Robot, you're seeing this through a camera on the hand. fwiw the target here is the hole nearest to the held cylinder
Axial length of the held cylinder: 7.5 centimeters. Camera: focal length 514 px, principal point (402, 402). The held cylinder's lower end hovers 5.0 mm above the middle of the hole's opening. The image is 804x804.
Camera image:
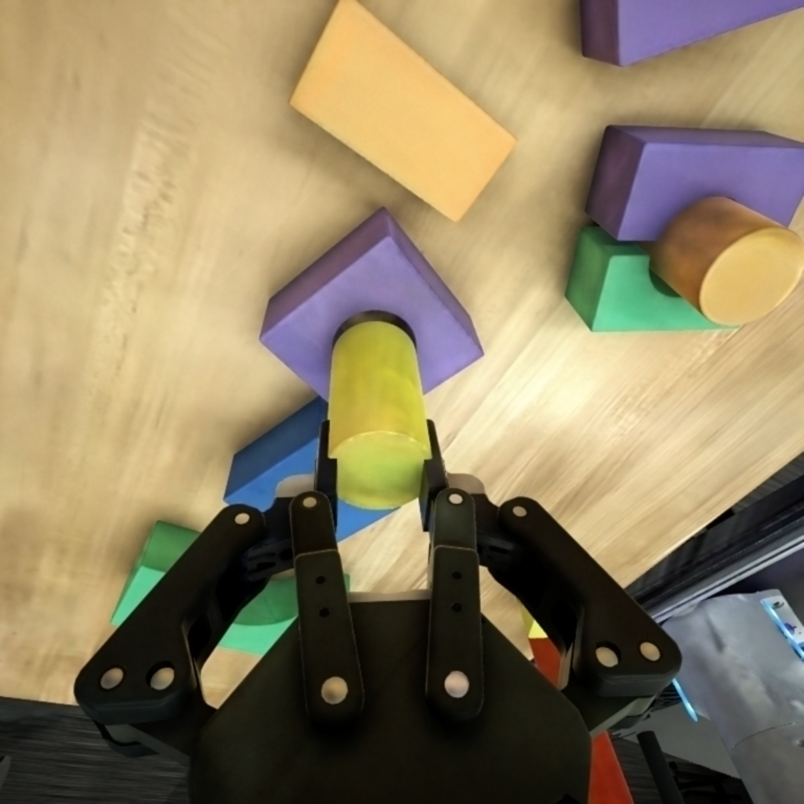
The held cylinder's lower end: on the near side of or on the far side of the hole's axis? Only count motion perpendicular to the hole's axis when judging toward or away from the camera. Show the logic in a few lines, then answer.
Leading end at (374, 357), hole at (374, 348)
Gap along the axis ≈ 5.0 mm
Pushed straight in, it lands at (373, 351)
Its miss has a component of 3.2 px to the far side
Scale that way ≈ 1.83 px/mm
Offset = 3.2 / 1.83 = 1.7 mm
Answer: Far side

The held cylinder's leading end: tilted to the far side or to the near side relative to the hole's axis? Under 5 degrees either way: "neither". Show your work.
Leading end at (374, 357)
50 mm back along its center line: (377, 428)
If it were straight, that would be at (379, 427)
The difference has a component of 0.3 px to the far side
At about 1.99 px/mm, that's 0.3 / 1.99 = 0.2 mm
Its rear end leans asin(0.2 / 50) = 0° that way
Answer: neither

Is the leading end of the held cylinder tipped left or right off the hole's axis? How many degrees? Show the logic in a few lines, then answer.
Leading end at (374, 357)
50 mm back along its center line: (377, 428)
If it were straight, that would be at (379, 427)
The difference has a component of 1.8 px left
At about 2.61 px/mm, that's 1.8 / 2.61 = 0.7 mm
Its rear end leans asin(0.7 / 50) = 1° that way, so its leading end points right
Answer: Right, 1 degree
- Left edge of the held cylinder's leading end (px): (332, 359)
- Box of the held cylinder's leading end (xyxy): [332, 320, 415, 390]
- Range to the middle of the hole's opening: 24.1 cm
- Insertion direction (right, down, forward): [-0.08, -0.61, 0.79]
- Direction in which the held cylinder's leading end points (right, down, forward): [-0.07, -0.61, 0.79]
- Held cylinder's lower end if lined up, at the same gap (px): (374, 353)
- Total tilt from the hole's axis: 1 degree
